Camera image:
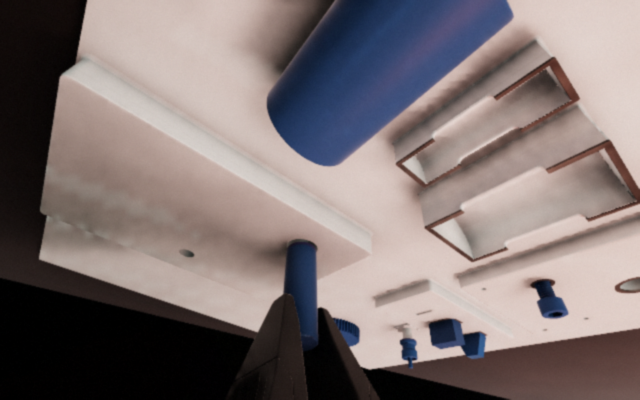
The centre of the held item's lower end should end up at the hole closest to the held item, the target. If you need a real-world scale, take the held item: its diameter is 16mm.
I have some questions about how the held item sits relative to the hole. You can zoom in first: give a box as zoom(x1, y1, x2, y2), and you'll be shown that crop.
zoom(230, 220, 370, 360)
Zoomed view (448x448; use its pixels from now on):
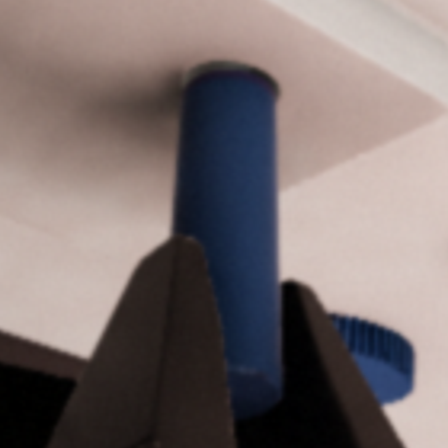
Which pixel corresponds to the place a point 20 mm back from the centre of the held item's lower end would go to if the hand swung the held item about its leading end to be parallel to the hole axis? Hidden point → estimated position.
(211, 209)
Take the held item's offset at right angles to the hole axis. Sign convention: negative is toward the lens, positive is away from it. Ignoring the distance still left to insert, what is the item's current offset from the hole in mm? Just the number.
-1.9
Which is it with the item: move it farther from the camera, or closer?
Move it farther from the camera, 1.9 mm.
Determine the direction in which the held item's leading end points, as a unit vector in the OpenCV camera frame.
[-0.03, -0.66, 0.75]
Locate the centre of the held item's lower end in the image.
(228, 98)
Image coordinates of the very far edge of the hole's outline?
(226, 114)
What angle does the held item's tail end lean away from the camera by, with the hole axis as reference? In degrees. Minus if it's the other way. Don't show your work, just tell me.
-8
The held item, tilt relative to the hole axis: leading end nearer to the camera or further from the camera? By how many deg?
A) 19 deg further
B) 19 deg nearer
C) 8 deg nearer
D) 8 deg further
D
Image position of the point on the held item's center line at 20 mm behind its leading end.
(225, 201)
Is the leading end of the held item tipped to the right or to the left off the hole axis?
left
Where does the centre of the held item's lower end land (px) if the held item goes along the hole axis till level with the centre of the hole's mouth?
(231, 83)
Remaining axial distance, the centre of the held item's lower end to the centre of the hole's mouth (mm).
3.0 mm
